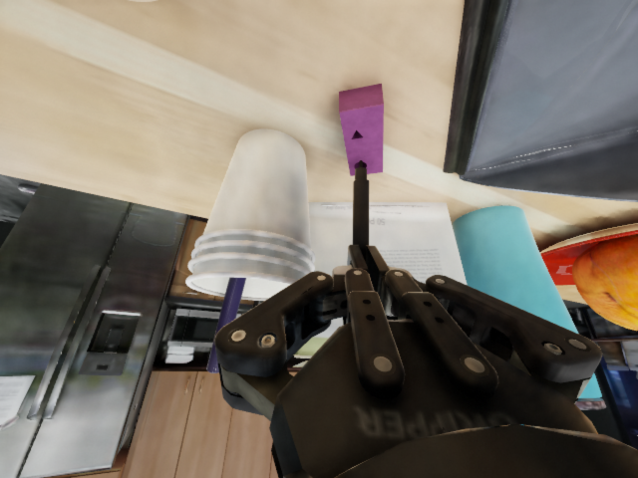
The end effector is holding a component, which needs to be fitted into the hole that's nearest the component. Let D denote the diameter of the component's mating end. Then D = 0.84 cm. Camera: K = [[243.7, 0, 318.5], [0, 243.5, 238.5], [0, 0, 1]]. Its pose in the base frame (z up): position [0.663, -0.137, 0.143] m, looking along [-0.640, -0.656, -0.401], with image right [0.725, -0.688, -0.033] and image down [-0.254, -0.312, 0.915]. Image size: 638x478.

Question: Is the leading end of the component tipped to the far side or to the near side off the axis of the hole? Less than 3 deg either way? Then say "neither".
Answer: near side
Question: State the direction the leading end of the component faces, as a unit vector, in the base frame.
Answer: [0.20, 0.22, -0.95]
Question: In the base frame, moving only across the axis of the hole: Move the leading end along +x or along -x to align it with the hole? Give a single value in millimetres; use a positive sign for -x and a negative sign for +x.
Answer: 5.6
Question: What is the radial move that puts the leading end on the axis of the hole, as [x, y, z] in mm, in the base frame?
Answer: [-5.6, -7.6, 0.0]
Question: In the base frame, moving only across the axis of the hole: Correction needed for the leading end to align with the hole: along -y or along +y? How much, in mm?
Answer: 7.6 mm -y
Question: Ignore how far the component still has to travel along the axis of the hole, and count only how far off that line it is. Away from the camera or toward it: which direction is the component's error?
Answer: Toward the camera.
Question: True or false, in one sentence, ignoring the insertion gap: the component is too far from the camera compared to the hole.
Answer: False, it is not too far from the camera.
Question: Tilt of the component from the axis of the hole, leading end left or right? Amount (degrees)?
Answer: 3 deg right
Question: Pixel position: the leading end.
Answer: (360, 160)
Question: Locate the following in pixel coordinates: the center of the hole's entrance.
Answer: (360, 166)
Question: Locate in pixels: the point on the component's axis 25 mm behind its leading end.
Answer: (360, 194)
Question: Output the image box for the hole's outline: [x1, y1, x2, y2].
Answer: [354, 161, 366, 170]
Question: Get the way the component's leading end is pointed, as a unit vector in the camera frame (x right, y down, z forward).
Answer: [0.03, -0.99, 0.11]
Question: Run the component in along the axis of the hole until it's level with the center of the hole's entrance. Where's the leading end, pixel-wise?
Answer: (360, 157)
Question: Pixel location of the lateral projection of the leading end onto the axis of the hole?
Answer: (360, 169)
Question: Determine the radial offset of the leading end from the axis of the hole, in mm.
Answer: 9.4
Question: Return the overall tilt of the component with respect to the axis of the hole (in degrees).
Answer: 17
